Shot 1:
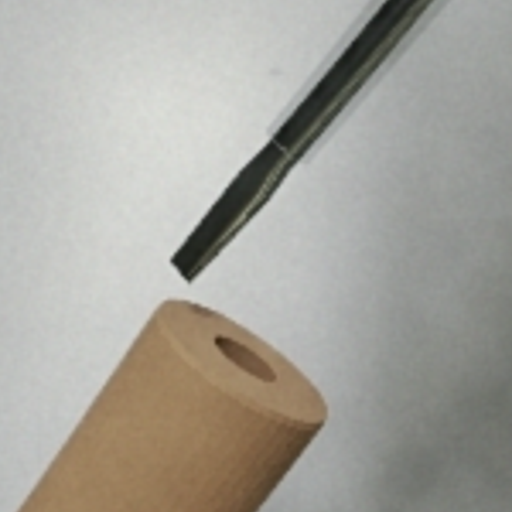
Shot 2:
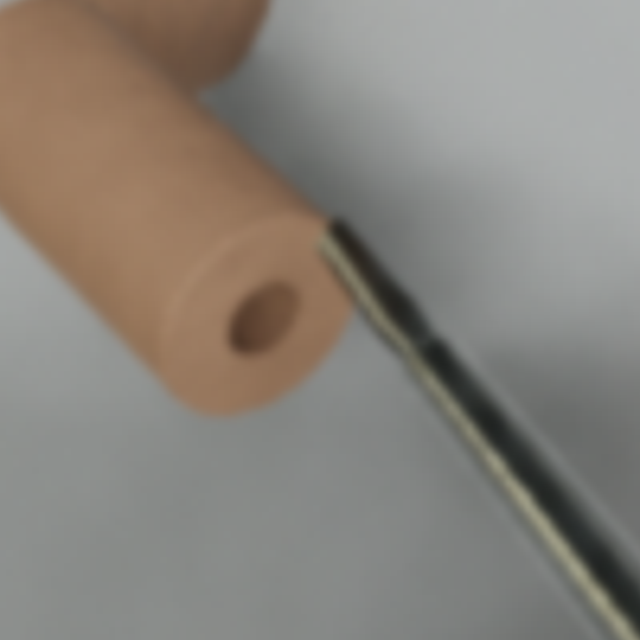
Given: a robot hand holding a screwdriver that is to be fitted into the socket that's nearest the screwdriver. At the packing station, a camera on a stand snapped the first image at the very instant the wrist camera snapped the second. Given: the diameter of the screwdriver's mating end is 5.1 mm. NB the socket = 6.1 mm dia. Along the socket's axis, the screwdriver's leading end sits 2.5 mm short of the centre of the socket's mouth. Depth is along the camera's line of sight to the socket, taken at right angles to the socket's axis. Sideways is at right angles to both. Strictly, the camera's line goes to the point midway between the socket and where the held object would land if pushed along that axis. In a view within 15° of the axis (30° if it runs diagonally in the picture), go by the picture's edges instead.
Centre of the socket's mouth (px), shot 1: (245, 358)
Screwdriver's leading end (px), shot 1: (179, 272)
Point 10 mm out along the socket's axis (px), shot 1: (315, 258)
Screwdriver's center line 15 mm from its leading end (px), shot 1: (297, 134)
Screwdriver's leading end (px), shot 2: (326, 231)
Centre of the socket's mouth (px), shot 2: (264, 318)
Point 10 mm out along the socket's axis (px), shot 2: (343, 396)
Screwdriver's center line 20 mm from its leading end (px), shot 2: (480, 422)
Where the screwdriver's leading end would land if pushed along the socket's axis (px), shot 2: (307, 213)
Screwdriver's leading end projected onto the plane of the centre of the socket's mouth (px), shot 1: (163, 295)
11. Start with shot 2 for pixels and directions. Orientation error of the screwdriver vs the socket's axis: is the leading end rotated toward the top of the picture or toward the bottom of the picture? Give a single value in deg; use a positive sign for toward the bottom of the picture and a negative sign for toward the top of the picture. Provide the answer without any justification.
-7
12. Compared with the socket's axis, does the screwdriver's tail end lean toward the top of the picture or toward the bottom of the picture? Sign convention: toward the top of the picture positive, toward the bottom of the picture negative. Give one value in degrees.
-7
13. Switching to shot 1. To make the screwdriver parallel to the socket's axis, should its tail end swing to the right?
No
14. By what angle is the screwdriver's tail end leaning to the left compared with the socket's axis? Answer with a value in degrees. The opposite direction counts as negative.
-7
